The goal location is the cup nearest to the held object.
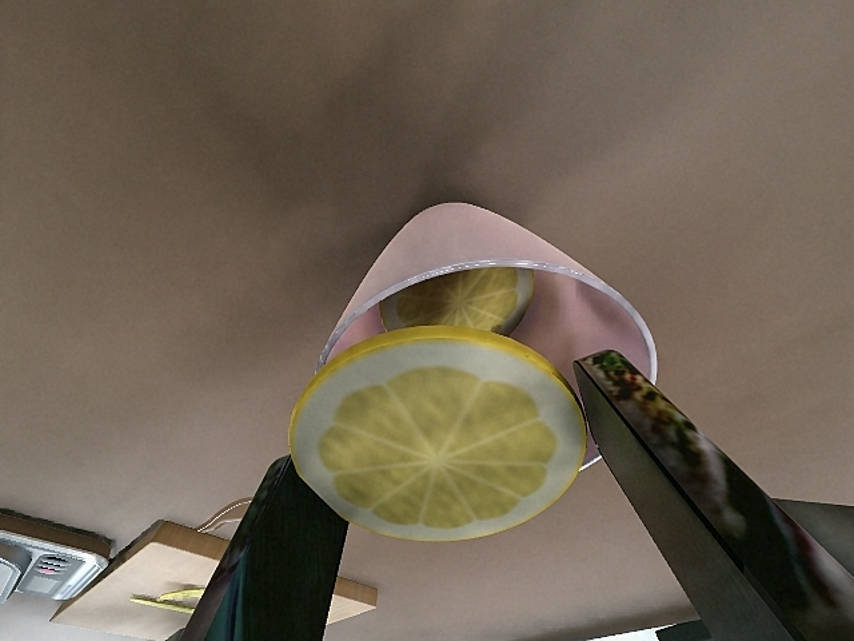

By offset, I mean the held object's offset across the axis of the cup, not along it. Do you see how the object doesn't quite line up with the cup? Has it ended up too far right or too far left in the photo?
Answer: It's ended up too far left.

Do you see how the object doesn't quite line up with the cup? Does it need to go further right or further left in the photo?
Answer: It needs to go further right.

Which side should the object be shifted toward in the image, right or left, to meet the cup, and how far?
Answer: Right, 10.2 mm

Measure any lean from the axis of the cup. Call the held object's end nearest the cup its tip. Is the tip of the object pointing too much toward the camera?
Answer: No
